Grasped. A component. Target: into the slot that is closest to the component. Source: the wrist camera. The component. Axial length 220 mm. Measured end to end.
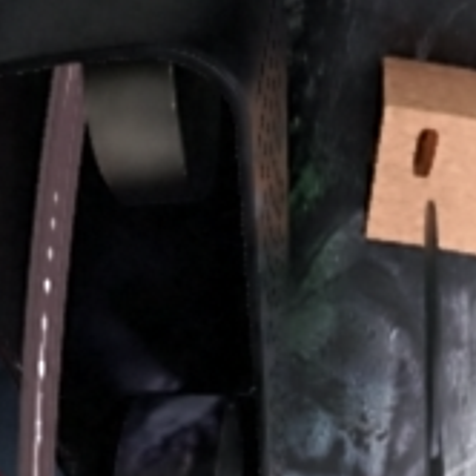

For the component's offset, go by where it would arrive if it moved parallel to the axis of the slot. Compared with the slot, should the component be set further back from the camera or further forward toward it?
Further forward
